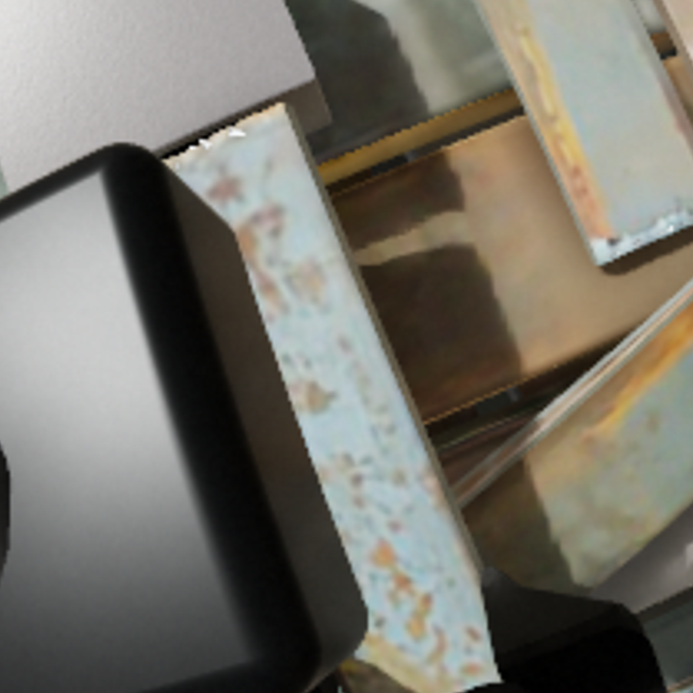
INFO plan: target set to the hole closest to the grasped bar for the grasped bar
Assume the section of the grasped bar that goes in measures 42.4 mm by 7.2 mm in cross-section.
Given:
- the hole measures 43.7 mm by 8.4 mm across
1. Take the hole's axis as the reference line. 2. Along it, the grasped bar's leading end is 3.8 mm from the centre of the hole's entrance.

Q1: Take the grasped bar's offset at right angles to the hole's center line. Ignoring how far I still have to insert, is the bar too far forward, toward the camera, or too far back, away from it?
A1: It's too far forward.

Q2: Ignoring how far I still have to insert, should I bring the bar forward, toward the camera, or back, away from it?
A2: I should bring it back.

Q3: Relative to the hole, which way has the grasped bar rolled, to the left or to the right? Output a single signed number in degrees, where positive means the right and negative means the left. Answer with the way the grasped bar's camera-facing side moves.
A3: -13

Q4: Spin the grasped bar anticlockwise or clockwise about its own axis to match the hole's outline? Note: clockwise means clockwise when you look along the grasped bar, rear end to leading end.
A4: clockwise

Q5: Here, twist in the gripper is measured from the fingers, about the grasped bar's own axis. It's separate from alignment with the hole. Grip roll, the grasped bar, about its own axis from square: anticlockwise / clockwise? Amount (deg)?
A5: anticlockwise, 10°
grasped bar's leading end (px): (203, 141)
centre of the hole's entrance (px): (185, 148)
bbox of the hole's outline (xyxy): [102, 110, 270, 186]
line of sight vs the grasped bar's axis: 75°
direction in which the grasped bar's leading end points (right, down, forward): [-0.38, -0.92, 0.01]
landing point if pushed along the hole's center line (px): (197, 126)
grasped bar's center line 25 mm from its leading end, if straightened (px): (244, 243)
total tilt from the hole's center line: 1°
